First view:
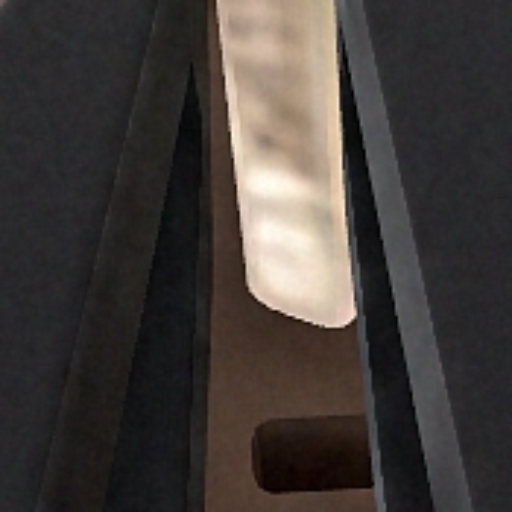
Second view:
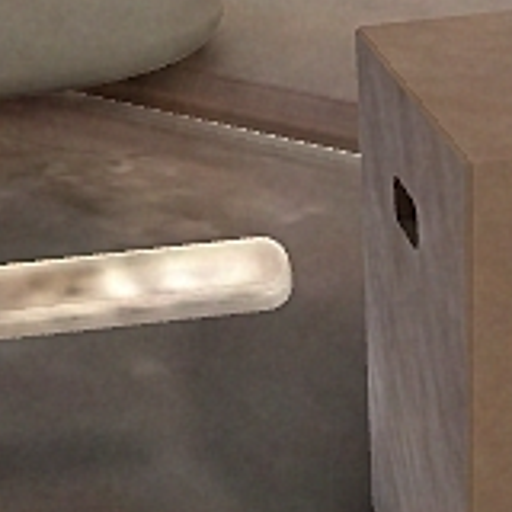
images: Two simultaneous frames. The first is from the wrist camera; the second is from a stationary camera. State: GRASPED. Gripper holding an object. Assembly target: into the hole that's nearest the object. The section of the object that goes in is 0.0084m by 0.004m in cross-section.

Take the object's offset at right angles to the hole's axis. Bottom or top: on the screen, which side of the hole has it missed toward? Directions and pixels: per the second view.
bottom

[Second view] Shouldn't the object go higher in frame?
Yes

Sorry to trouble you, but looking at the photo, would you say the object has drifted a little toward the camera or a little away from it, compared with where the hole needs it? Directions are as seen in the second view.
away
